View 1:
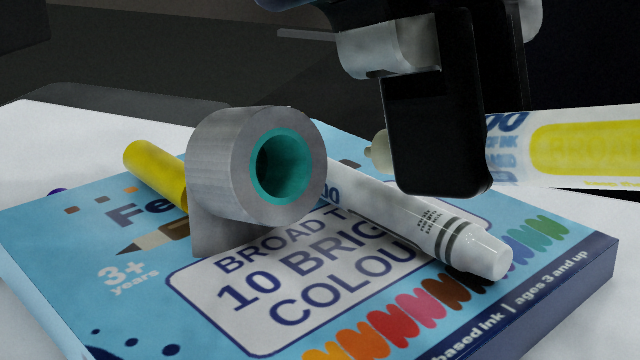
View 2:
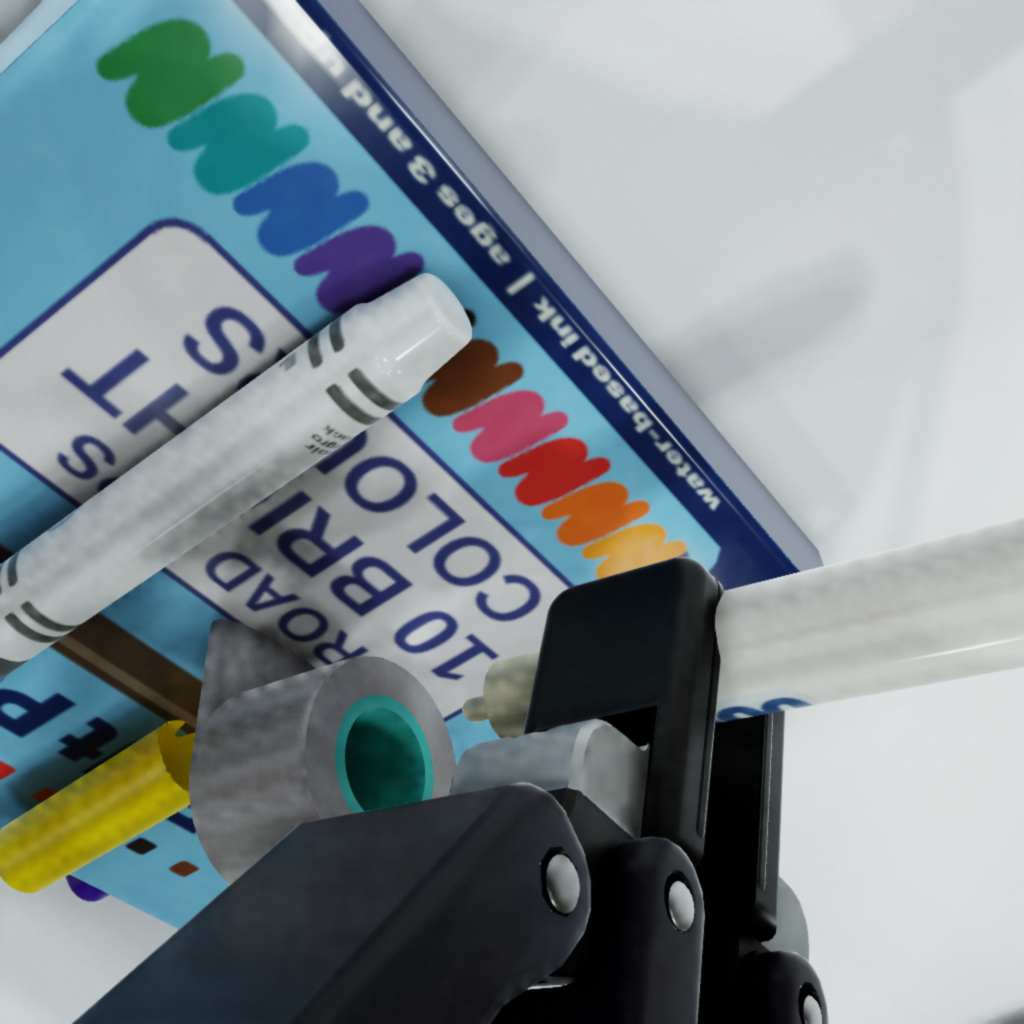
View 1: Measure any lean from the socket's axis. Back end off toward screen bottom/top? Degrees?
Toward screen top, 1.8°

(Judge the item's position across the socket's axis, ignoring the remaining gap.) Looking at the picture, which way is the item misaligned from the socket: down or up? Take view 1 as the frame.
Up

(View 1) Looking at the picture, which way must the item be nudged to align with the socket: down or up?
Down

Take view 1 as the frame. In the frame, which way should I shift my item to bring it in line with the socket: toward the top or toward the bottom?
bottom

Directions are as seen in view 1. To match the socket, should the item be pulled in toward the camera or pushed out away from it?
Pulled in
